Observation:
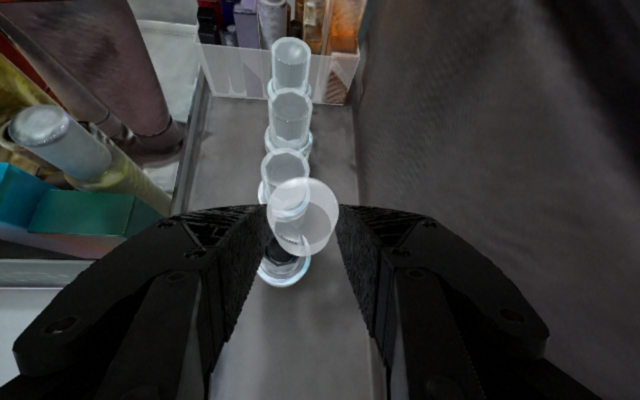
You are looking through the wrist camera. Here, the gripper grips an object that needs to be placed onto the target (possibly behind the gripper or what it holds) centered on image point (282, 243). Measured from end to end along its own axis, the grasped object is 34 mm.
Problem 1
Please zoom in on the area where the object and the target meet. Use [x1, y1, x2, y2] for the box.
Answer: [240, 160, 390, 310]
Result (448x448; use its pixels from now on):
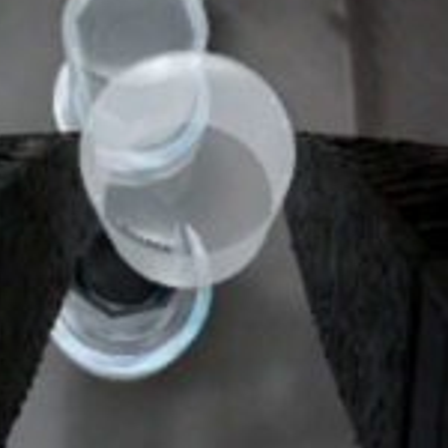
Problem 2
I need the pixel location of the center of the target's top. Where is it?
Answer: (127, 250)
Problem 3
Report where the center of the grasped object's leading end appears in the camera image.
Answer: (188, 202)
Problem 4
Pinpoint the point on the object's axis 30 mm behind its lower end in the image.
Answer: (188, 154)
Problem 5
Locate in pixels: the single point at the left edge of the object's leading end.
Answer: (104, 201)
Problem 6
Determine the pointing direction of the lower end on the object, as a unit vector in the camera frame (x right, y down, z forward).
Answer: [-0.06, 0.34, 0.94]
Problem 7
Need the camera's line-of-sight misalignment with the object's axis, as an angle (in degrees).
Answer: 14 deg
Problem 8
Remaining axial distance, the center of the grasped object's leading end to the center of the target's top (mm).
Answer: Can't tell exactly when looking along the axis: probably 6 to 23 mm. A side view would settle it.
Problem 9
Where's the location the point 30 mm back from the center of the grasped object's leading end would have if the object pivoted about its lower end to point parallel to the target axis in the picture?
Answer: (205, 149)
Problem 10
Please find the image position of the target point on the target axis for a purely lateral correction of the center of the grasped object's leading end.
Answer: (127, 238)
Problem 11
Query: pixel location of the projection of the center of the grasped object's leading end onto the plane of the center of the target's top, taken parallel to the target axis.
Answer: (184, 216)
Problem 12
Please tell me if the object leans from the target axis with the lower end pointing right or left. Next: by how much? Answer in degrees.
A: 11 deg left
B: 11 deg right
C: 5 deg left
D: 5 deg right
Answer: D
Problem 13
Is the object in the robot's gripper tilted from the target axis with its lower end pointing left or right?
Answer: right
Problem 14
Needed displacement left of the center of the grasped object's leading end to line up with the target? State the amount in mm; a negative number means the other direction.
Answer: +11
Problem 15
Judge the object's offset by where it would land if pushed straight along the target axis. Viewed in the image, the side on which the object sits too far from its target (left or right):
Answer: Right
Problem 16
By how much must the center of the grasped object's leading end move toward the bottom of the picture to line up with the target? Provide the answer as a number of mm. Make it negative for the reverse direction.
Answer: +7
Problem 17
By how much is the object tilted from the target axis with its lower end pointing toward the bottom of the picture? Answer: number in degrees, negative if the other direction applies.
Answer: -2
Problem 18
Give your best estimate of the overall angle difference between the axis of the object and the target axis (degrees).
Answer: 5 deg
